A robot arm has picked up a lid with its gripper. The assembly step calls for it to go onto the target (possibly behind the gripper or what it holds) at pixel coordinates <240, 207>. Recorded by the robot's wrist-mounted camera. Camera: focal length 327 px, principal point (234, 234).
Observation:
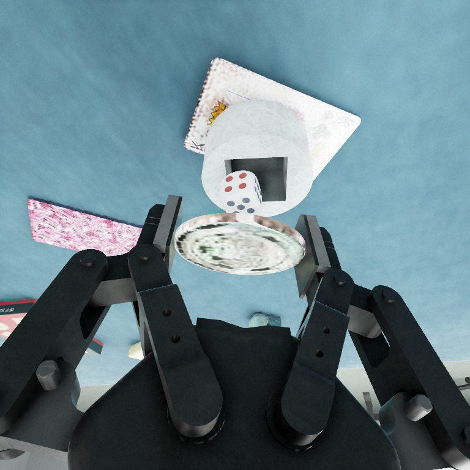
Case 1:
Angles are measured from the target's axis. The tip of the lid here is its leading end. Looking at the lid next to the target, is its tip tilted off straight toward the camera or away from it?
Its tip is tilted off toward the camera.
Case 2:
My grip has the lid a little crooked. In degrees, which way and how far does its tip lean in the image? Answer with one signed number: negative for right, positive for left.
-2°
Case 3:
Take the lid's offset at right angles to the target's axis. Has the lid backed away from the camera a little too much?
Yes
